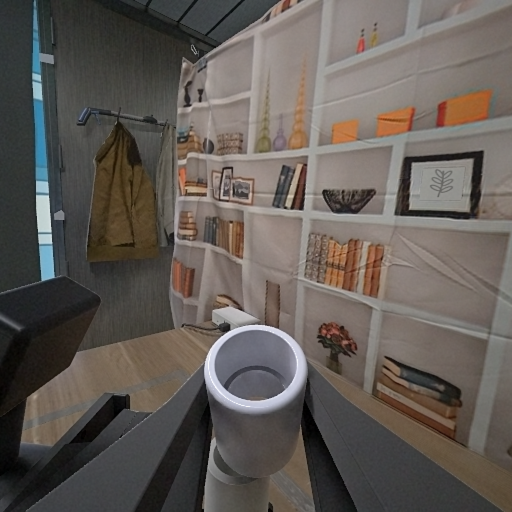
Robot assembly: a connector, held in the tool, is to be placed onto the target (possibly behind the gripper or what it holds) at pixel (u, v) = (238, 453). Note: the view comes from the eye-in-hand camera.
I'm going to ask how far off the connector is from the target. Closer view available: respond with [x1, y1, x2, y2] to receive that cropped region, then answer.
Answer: [140, 272, 380, 512]
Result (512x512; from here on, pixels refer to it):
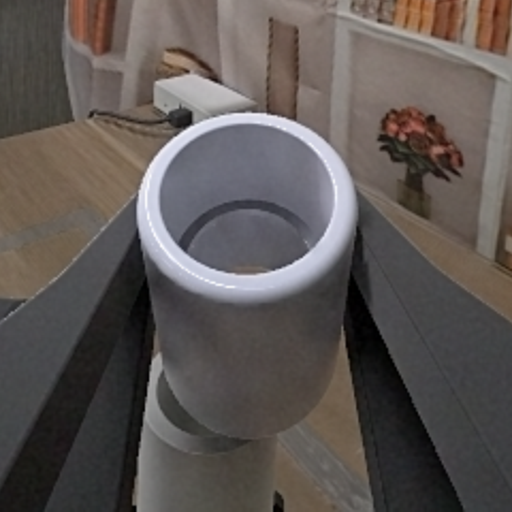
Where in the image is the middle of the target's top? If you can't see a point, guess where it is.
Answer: (210, 386)
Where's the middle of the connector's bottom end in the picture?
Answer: (249, 334)
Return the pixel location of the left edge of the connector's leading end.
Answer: (161, 333)
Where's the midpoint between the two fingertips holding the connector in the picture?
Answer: (247, 210)
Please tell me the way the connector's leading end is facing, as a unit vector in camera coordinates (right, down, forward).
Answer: [0.01, 0.85, 0.53]
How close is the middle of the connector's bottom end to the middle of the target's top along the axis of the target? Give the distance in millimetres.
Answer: 9 mm
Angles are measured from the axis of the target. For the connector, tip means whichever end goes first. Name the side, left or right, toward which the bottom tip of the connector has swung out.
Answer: right
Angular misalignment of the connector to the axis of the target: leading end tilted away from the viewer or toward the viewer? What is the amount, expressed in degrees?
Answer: 23° away
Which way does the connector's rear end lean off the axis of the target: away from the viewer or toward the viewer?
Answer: Toward
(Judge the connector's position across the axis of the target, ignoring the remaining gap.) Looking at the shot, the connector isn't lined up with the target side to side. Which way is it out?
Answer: Right
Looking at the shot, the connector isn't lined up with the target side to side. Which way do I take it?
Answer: Left
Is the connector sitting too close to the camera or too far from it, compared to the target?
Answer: Too far
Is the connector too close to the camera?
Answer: No.
